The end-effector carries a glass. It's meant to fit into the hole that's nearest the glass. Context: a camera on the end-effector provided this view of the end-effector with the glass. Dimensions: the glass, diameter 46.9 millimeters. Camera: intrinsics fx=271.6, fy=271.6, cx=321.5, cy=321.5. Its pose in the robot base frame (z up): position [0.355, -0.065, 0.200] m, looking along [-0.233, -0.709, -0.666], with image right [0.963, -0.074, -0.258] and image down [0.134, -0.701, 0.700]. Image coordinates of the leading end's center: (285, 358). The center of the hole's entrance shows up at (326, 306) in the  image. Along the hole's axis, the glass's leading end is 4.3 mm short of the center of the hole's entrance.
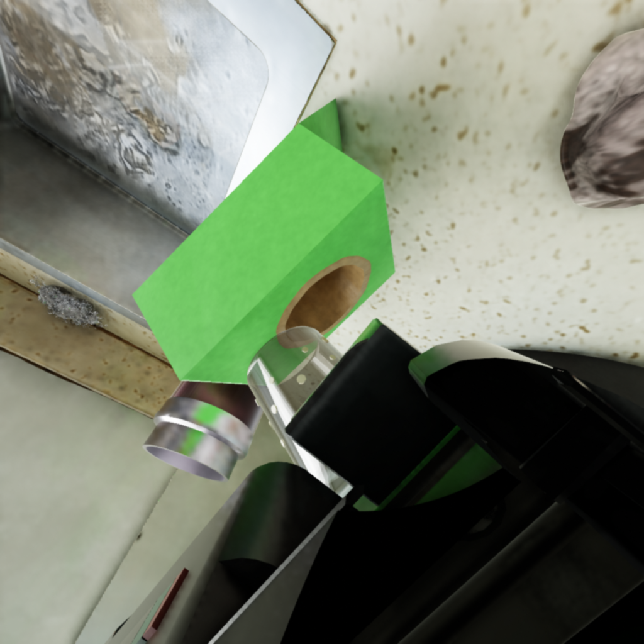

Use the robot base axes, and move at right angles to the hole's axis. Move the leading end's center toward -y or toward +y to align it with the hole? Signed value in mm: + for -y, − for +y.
-16.8
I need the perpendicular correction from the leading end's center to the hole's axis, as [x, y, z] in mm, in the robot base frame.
[20.3, 16.8, -20.6]
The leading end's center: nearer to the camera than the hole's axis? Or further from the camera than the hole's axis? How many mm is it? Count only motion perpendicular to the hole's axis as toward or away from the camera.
Further, 5.6 mm
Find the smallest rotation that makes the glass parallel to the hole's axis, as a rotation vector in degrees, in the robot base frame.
[6, 2, -7]
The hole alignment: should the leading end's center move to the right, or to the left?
Right
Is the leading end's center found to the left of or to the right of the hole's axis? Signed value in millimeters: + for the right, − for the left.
-33.0
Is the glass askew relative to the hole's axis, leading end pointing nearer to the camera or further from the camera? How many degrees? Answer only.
Further, 10°
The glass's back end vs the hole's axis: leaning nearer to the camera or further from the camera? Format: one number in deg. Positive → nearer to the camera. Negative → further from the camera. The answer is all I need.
10
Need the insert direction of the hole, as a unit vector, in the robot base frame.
[-0.78, 0.25, -0.57]
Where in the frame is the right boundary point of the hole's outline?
(364, 273)
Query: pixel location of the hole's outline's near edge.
(315, 282)
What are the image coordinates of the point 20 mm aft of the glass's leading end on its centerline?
(308, 387)
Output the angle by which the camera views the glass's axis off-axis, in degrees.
58°
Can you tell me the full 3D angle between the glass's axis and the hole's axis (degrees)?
10°
